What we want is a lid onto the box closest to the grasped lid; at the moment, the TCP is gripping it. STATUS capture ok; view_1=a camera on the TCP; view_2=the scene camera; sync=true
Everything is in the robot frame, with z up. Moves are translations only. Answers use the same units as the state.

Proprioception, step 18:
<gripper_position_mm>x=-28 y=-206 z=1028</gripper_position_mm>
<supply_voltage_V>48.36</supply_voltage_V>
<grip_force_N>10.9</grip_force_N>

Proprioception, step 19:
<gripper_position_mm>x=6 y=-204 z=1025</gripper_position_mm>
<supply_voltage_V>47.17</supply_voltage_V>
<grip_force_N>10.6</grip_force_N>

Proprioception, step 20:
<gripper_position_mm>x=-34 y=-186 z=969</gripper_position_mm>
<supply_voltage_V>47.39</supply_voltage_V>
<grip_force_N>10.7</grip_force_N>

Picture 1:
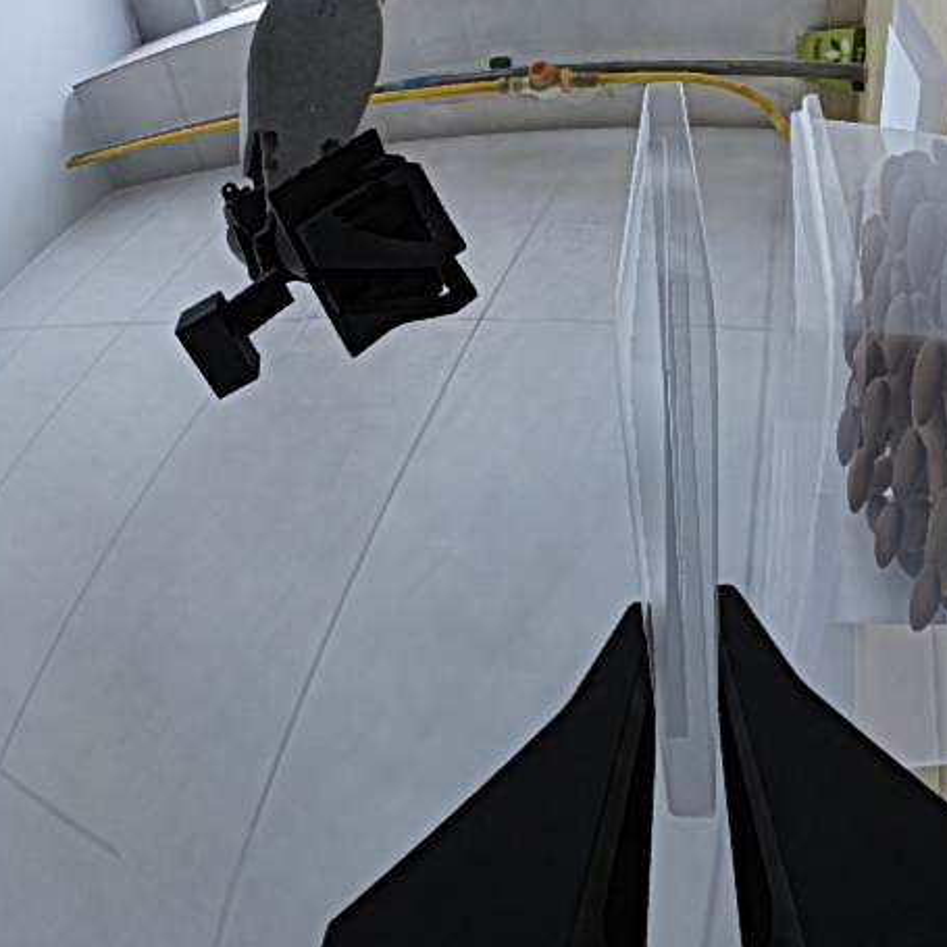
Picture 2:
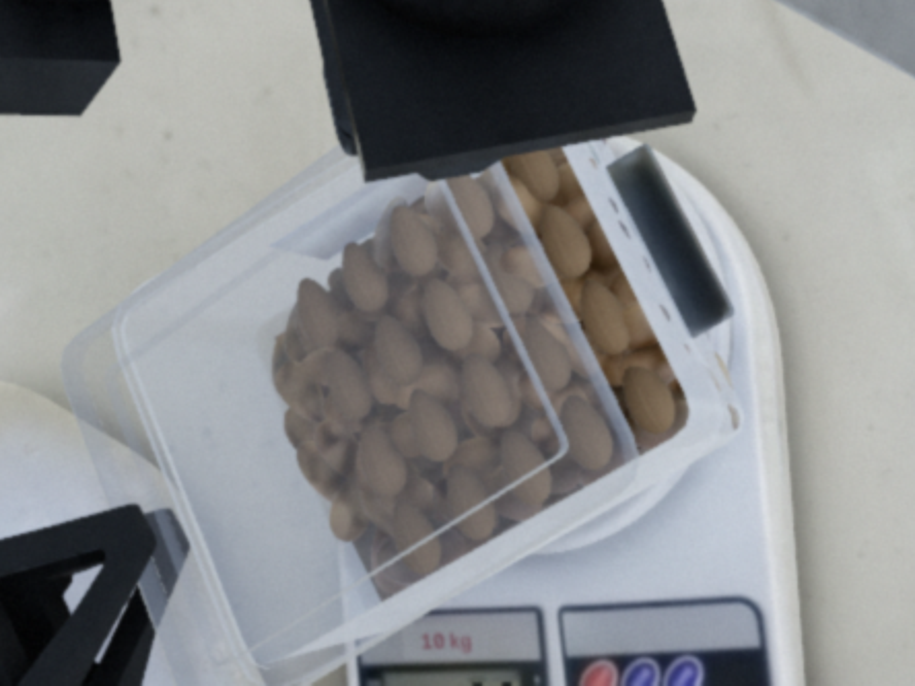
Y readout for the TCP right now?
-186 mm
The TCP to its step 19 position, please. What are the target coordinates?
x=6 y=-204 z=1025
